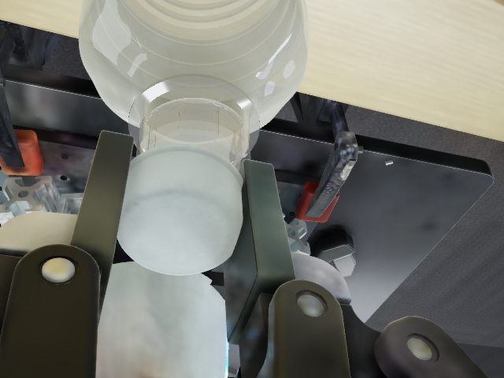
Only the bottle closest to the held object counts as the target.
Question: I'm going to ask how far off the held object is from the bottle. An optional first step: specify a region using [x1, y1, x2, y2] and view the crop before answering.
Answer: [30, 100, 240, 310]
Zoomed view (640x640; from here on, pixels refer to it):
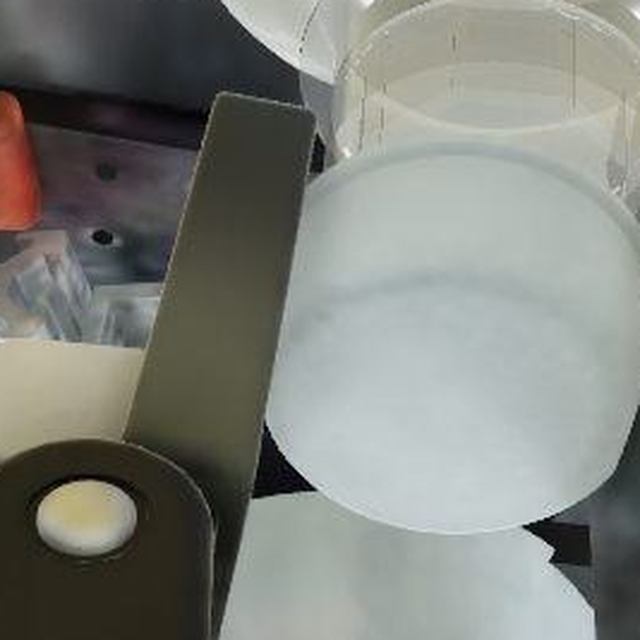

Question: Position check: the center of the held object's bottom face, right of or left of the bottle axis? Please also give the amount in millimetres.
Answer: 2.4 mm left

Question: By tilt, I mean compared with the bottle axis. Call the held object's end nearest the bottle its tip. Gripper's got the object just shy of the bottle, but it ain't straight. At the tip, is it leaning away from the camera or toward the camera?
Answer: Away

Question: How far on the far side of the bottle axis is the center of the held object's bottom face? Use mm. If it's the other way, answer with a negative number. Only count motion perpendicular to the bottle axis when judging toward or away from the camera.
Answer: +6.7

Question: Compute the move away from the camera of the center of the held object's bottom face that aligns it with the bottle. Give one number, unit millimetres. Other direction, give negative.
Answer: -6.7

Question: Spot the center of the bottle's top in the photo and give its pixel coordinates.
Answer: [499, 195]

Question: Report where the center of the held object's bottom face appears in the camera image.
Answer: [462, 295]

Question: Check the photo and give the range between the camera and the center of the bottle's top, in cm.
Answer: 11.6 cm

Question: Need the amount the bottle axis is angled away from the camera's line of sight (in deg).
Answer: 46

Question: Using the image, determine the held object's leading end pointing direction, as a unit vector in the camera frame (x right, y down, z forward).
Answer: [-0.07, -0.61, 0.79]

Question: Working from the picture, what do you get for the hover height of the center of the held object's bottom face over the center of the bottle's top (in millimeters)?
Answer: 4.0

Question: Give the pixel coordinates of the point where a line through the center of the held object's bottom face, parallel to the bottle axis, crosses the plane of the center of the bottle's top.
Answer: [464, 255]

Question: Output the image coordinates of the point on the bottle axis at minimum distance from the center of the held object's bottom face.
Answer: [498, 235]
